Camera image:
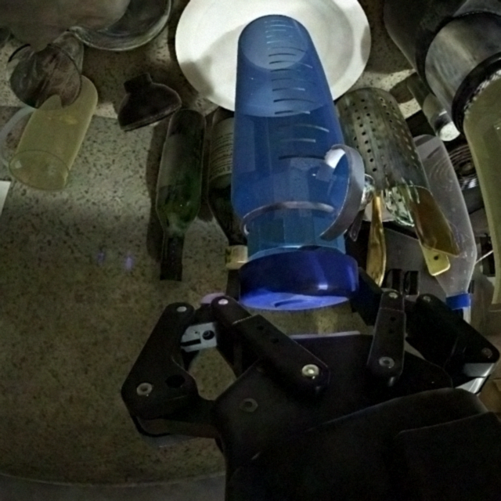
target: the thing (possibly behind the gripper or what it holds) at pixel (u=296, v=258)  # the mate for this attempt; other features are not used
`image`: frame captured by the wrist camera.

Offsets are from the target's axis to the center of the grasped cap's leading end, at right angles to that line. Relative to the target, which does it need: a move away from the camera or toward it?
away
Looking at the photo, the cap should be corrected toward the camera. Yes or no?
No
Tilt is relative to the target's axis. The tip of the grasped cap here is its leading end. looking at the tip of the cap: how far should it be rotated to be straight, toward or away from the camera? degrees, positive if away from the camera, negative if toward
-5°
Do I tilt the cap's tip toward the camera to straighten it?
Yes.
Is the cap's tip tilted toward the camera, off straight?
No.
